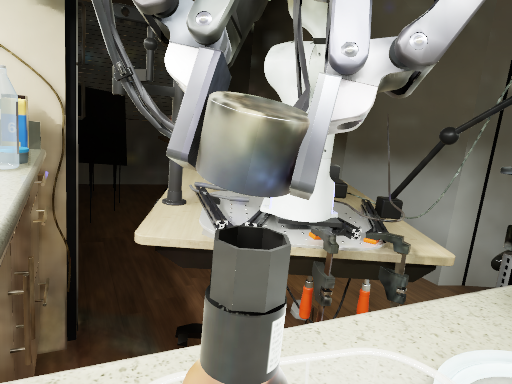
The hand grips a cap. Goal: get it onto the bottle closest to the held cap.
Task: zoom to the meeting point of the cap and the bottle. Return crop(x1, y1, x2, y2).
crop(110, 30, 340, 260)
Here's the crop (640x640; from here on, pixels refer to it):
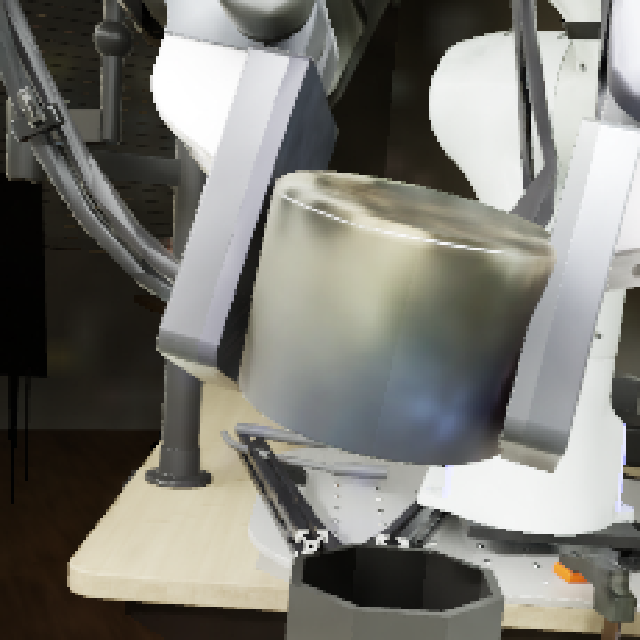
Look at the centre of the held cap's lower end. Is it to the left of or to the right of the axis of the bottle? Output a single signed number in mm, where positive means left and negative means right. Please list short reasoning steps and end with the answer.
Lower end at (376, 408), bottle at (395, 576)
Gap along the axis ≈ 21.5 mm
Pushed straight on, it lands at (361, 576)
Its miss has a component of 34.3 px left
Scale that way ≈ 7.92 px/mm
Offset = 34.3 / 7.92 = 4.3 mm
Answer: 4.3
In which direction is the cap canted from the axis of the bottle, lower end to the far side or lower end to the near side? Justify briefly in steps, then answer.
If it were straight, the cap would be seen about 81° from end-on
It's seen about 70° from end-on
Its back end leans 81 - 70 = 11° to the near side, so its lower end points to the far side
Answer: Far side
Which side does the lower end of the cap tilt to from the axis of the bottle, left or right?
Left
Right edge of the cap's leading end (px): (511, 436)
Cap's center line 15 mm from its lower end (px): (401, 289)
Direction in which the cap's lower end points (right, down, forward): [-0.21, 0.90, 0.38]
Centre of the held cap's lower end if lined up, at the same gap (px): (411, 409)
